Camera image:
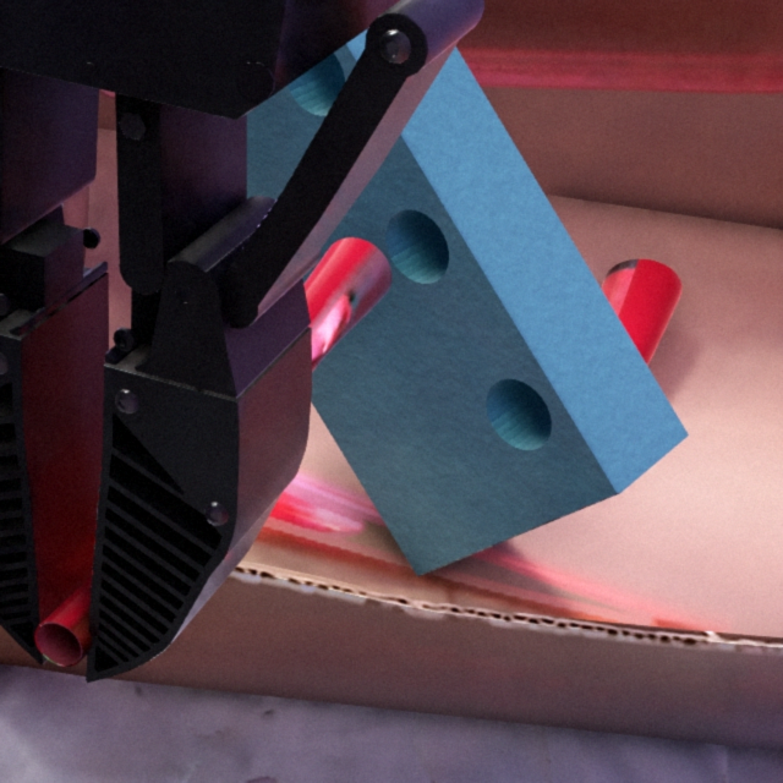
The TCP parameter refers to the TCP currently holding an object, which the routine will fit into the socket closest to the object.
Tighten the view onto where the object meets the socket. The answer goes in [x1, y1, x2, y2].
[220, 70, 500, 350]
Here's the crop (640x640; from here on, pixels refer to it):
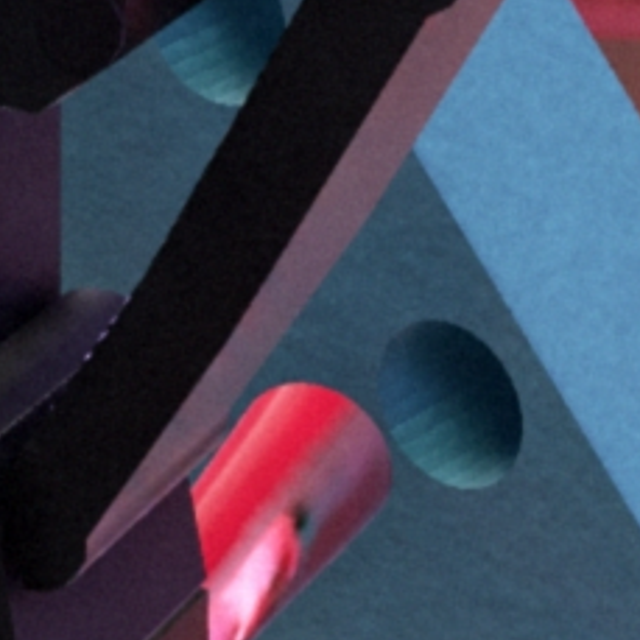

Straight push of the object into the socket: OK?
Not yet. Tilt the object's tail end 13° up in the image and 13° away from the camera, pivoting on its leading end. Move the object 2 mm down in the image. Then push it straight in.

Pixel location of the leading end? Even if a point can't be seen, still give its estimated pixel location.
(316, 457)

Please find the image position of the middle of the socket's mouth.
(449, 404)

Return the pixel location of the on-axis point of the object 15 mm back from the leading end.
(260, 530)

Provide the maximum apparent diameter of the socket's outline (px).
180

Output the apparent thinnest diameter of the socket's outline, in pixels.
130

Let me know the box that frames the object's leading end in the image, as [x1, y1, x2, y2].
[238, 383, 394, 530]

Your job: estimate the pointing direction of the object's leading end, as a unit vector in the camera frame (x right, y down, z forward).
[0.34, -0.52, 0.79]

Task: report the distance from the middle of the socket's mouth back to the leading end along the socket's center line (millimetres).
20

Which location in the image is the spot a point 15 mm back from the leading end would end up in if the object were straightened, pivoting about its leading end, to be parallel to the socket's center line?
(218, 514)

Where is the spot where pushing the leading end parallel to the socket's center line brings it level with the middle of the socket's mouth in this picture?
(442, 384)

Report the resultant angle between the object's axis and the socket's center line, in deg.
18

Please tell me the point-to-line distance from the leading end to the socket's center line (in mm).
2
